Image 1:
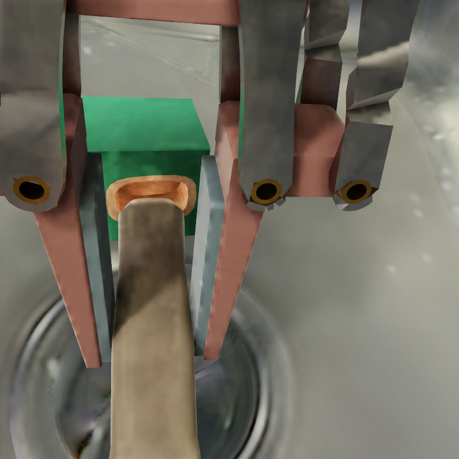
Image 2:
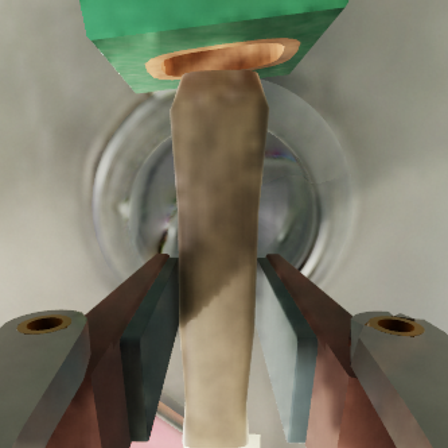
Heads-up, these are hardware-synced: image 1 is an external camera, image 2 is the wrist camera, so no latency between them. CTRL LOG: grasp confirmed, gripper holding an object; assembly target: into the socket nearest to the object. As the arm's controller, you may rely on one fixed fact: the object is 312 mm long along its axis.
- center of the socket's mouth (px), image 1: (152, 199)
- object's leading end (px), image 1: (151, 208)
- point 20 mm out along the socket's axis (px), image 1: (159, 235)
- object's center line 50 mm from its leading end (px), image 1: (153, 305)
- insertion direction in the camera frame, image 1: [-0.25, -0.68, 0.69]
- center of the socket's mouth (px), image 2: (221, 61)
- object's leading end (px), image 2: (220, 72)
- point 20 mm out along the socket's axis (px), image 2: (229, 155)
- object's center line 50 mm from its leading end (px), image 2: (218, 276)
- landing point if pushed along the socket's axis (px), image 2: (219, 65)
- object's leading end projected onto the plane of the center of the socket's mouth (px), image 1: (151, 205)

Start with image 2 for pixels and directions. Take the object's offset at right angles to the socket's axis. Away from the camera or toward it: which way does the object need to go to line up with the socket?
toward

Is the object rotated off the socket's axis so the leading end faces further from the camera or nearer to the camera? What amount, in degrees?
further, 4°

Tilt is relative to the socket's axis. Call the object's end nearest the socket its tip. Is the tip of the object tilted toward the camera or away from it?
away

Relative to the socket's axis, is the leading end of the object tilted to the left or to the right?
right

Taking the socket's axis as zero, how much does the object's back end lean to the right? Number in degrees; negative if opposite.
-6
